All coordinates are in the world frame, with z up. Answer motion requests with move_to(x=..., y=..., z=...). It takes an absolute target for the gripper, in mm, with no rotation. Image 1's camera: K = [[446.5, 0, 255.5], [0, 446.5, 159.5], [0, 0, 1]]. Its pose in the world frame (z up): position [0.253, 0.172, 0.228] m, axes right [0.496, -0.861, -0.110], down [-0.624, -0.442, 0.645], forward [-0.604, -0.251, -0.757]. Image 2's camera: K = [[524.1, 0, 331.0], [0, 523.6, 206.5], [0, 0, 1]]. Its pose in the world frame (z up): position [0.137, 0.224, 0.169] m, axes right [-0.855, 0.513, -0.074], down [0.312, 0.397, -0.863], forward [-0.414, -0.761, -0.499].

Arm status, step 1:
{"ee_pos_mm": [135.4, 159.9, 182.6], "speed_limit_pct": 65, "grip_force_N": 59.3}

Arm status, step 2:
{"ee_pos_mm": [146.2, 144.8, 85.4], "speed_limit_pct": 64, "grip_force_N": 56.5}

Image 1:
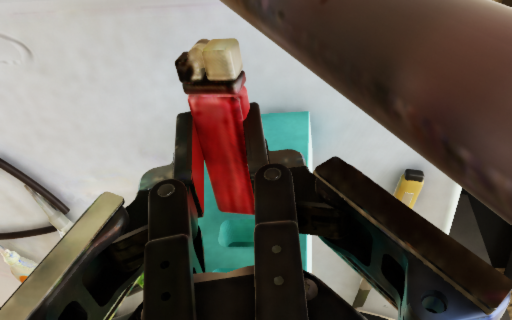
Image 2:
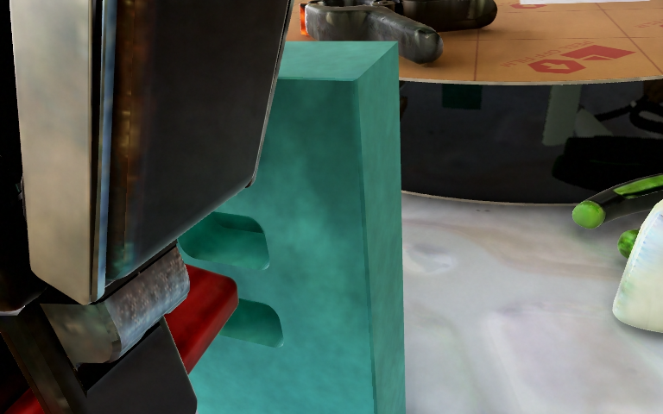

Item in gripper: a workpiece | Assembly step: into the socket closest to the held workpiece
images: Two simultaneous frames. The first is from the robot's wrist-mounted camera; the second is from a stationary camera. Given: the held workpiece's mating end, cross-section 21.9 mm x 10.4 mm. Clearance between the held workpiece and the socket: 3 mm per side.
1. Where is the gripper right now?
[146.2, 144.8, 85.4]
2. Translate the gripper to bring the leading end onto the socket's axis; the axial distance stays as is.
move_to(x=147.1, y=143.6, z=89.2)
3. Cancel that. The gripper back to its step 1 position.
move_to(x=135.4, y=159.9, z=182.6)
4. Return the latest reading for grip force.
56.5 N
